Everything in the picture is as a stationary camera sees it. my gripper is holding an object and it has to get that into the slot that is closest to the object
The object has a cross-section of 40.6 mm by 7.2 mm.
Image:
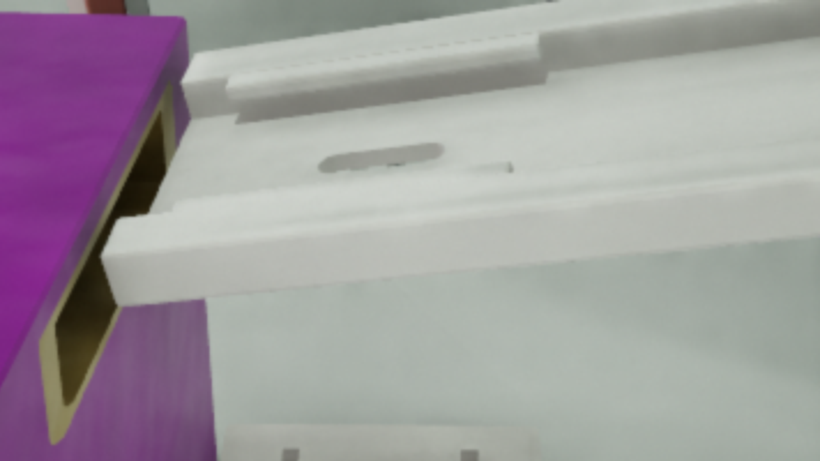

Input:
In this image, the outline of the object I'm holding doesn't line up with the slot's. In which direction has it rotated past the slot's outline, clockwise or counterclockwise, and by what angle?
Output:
Counterclockwise, 2.5°.

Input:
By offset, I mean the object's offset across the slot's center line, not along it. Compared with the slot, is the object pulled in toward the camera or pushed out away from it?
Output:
Pushed out

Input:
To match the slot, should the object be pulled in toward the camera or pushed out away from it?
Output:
Pulled in

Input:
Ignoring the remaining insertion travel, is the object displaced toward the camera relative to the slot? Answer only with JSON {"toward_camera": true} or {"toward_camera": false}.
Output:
{"toward_camera": false}

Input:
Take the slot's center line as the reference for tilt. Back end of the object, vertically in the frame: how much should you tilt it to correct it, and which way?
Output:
8.8°, down

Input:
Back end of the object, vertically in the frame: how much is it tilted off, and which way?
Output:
8.8°, up

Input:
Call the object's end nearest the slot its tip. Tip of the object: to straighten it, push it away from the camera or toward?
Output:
Toward

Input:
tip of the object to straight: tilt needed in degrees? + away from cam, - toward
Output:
-6.7°

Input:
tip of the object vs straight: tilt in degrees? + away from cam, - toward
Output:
+6.7°

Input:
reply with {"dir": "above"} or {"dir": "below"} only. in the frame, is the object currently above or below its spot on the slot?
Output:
{"dir": "above"}
